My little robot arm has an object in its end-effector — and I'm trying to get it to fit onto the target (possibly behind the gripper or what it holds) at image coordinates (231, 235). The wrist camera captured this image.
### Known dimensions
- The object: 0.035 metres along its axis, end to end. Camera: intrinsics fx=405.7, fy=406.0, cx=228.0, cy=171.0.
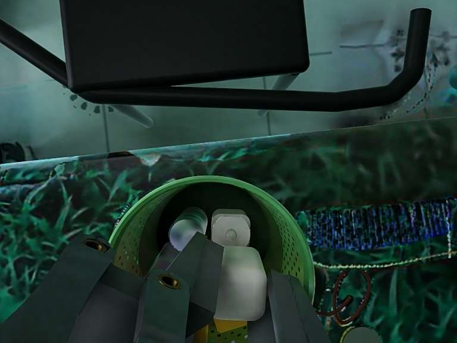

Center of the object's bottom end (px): [235, 268]
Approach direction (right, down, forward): [-0.02, -0.01, 1.00]
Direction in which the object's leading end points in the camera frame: [0.00, -0.04, 1.00]
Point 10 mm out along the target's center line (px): [231, 239]

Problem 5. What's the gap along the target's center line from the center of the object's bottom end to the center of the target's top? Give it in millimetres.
Can't tell exactly when looking along the axis: about 15 to 38 mm. A side view would help.
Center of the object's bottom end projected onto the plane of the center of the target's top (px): [232, 253]

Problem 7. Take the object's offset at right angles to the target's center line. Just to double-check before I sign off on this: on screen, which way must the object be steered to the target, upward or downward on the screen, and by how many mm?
Upward, 9.4 mm

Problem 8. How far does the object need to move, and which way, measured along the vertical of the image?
9.4 mm toward the top

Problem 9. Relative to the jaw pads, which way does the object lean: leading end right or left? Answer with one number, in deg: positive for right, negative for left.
0

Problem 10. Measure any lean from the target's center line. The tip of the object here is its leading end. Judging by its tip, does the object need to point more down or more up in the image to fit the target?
down

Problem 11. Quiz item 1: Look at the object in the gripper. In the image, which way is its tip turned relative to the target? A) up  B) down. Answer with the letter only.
A
